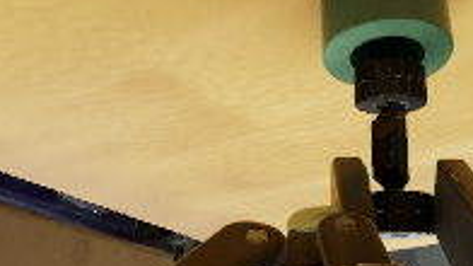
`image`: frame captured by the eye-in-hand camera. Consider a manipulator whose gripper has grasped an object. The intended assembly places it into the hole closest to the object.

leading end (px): (389, 69)
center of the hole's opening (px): (387, 57)
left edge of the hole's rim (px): (349, 61)
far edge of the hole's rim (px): (388, 75)
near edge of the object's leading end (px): (387, 56)
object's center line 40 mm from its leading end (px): (395, 205)
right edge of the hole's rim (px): (425, 52)
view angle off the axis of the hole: 58°
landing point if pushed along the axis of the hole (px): (388, 62)
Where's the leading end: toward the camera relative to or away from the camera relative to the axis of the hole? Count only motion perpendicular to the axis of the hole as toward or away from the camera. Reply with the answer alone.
away
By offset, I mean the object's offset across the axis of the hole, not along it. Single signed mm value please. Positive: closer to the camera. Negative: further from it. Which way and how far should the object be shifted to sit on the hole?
2.9
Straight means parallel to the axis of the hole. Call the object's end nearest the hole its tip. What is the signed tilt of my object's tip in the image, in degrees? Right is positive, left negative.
2°
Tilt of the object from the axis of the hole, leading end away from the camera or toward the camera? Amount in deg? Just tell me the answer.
toward, 10°
